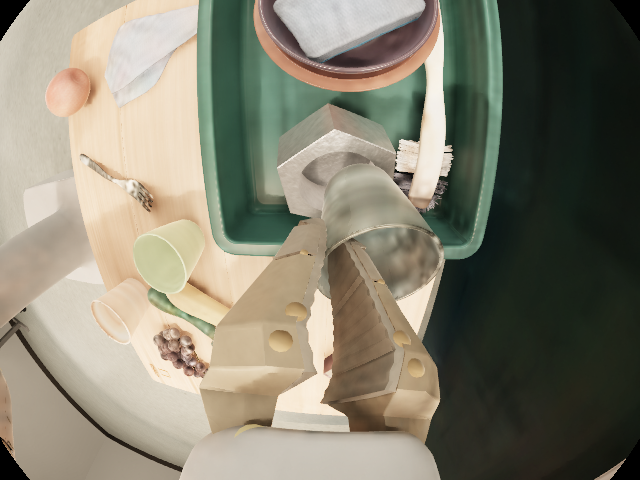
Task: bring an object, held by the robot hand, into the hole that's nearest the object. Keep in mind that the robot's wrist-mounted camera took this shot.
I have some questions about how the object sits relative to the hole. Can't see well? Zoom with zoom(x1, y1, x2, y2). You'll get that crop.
zoom(270, 120, 470, 320)
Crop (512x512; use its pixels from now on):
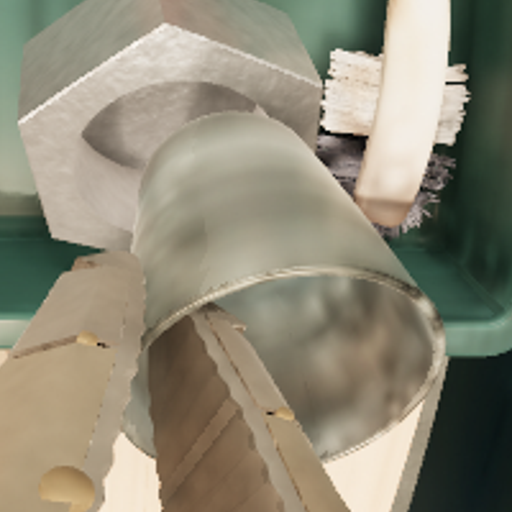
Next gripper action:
Tilt the object's back end 8° further from the camera, pivoting on its leading end. Shift the object 14.1 mm to the left and 7.1 mm nearer to the camera. Then slide it straight in.
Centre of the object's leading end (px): (227, 184)
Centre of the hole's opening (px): (177, 166)
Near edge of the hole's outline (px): (155, 83)
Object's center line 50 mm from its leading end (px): (259, 298)
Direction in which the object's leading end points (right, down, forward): [-0.06, -0.72, 0.69]
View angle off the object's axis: 37°
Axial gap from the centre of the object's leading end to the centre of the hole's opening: 5.3 mm
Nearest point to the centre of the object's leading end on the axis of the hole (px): (179, 178)
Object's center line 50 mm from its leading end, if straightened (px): (259, 315)
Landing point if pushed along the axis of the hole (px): (224, 173)
